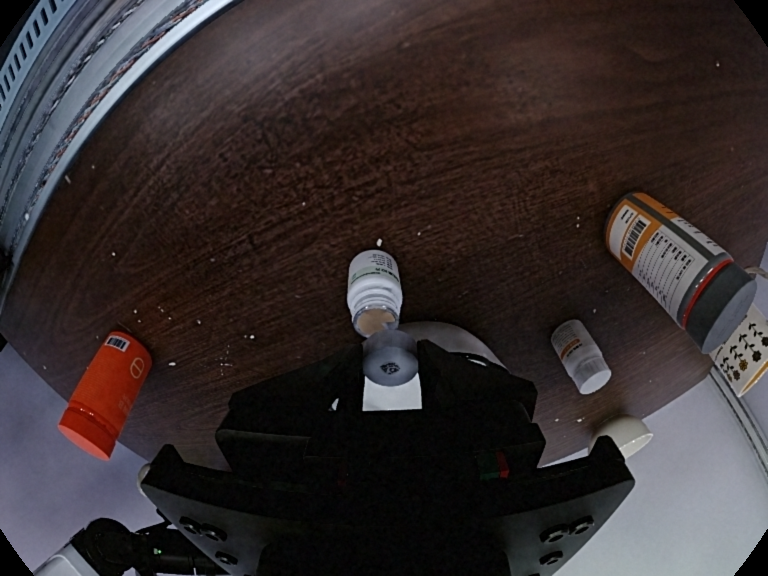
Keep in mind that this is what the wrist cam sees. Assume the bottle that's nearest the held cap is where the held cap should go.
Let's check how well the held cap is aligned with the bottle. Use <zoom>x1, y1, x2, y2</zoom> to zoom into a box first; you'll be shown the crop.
<zoom>300, 270, 430, 400</zoom>
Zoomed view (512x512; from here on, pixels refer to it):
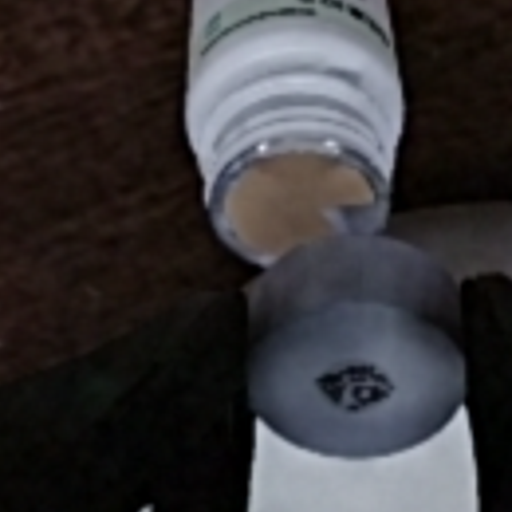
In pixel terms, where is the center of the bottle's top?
(299, 210)
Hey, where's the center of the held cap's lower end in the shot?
(356, 317)
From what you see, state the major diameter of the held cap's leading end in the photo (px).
217 px
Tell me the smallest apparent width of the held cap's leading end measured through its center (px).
162 px
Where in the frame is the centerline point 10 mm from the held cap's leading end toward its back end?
(355, 376)
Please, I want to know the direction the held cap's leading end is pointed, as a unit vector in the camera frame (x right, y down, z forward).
[0.02, -0.50, 0.87]
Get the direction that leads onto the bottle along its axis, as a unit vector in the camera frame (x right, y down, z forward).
[-0.05, -0.59, 0.80]
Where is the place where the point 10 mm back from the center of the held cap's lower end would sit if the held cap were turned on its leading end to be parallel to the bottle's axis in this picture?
(362, 382)
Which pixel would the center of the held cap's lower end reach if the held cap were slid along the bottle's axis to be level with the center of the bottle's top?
(349, 239)
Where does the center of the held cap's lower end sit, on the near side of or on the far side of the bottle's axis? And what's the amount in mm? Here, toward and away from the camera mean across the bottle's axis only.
Far side, 5.8 mm
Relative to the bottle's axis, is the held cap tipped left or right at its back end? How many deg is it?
Left, 4 degrees
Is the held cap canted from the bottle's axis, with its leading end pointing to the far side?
Yes
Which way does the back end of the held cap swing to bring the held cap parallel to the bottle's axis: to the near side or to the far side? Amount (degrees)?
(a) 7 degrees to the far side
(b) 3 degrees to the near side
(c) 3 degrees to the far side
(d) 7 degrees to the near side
a
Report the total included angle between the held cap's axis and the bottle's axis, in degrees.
8 degrees
